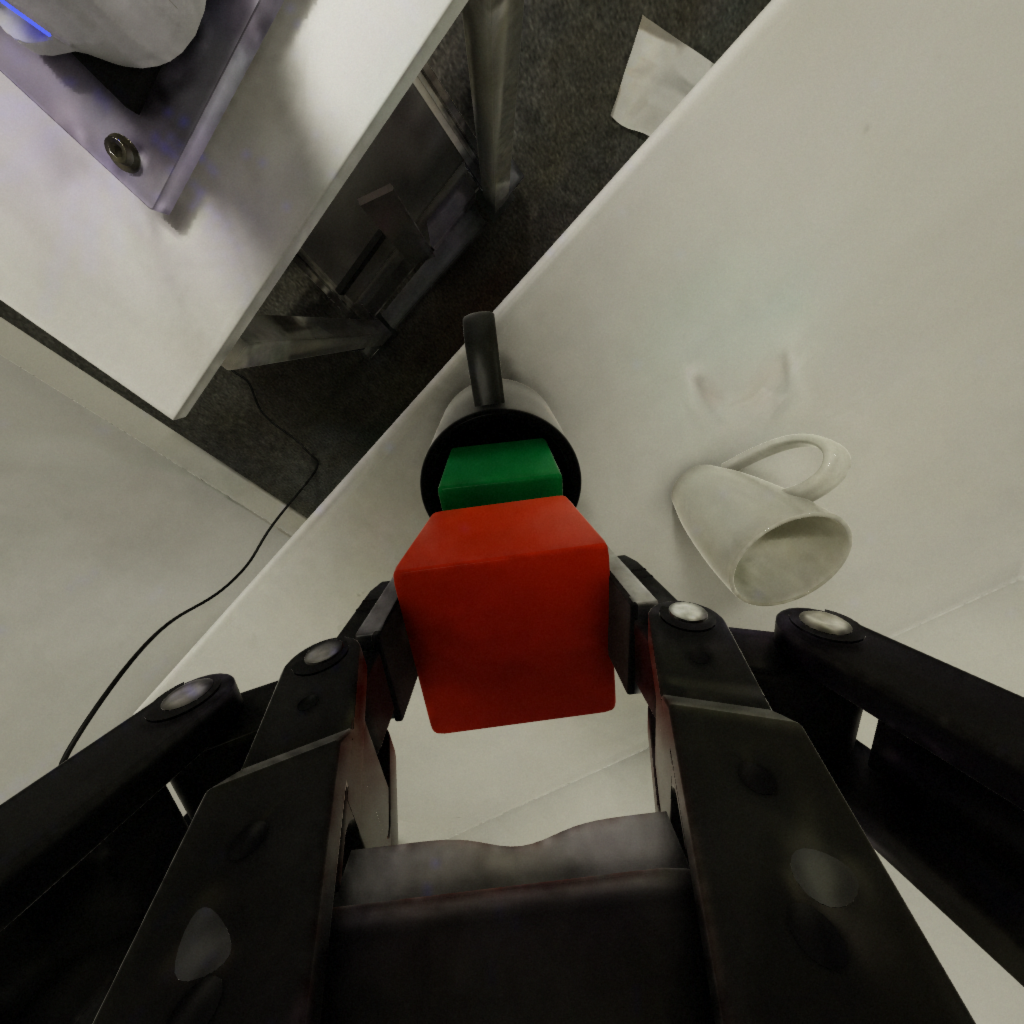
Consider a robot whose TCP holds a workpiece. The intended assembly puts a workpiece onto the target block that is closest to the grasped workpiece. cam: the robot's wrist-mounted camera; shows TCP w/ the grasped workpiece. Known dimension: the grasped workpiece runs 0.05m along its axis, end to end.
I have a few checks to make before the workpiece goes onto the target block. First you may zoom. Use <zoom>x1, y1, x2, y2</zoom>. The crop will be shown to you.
<zoom>280, 390, 660, 770</zoom>
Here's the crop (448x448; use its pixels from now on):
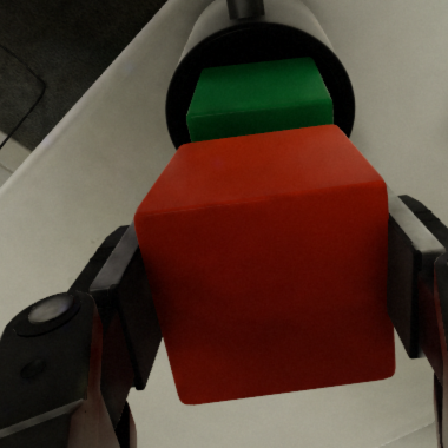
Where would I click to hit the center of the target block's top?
(266, 169)
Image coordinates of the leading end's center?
(268, 203)
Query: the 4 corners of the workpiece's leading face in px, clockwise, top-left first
(180, 143), (336, 122), (347, 256), (207, 275)
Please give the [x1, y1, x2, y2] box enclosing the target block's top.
[183, 99, 335, 228]
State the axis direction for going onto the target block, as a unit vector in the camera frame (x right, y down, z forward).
[-0.05, -0.50, 0.87]
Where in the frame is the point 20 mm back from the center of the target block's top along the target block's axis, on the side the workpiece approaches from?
(269, 205)
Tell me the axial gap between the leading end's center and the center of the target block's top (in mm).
15
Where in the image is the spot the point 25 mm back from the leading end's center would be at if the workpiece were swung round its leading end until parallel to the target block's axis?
(272, 260)
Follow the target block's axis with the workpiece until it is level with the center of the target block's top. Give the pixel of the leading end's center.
(266, 177)
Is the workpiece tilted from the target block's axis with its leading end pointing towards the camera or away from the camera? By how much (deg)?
13.7° away
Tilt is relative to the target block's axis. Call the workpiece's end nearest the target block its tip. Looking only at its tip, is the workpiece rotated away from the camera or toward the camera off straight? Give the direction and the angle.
Away from the camera, 13.7°
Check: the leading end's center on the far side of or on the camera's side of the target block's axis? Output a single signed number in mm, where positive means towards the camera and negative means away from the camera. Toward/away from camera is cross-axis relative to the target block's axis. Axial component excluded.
-3
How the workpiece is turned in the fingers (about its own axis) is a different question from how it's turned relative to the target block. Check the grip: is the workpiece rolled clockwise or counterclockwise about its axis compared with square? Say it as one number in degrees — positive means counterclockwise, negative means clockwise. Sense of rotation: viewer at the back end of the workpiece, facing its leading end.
1.4
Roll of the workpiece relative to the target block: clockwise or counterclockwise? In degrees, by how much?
1.2° counterclockwise
